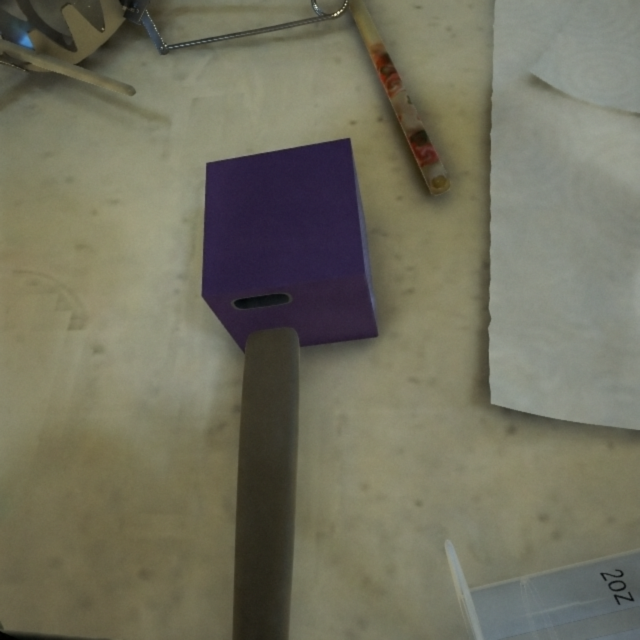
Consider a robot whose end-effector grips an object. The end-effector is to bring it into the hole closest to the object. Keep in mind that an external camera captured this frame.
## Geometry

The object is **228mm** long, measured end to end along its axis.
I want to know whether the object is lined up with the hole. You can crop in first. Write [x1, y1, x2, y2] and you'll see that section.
[170, 210, 450, 490]
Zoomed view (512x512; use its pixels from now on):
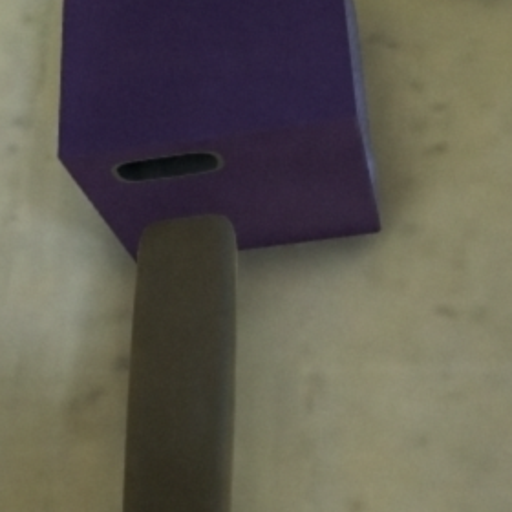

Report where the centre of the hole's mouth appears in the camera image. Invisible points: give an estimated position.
(167, 167)

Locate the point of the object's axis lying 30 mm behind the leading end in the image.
(181, 401)

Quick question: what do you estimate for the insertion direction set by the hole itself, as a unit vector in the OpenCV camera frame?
[-0.06, -0.89, 0.45]

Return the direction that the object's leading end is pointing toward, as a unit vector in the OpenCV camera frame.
[-0.02, -0.78, 0.62]

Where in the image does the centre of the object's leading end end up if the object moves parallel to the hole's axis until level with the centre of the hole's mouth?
(187, 163)

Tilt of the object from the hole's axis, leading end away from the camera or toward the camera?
away

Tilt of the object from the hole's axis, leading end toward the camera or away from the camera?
away

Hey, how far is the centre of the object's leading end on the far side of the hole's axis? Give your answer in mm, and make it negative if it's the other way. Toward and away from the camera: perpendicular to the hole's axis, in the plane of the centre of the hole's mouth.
-1.1

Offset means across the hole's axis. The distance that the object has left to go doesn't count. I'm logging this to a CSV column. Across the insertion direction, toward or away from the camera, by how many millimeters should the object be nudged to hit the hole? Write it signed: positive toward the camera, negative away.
-1.1
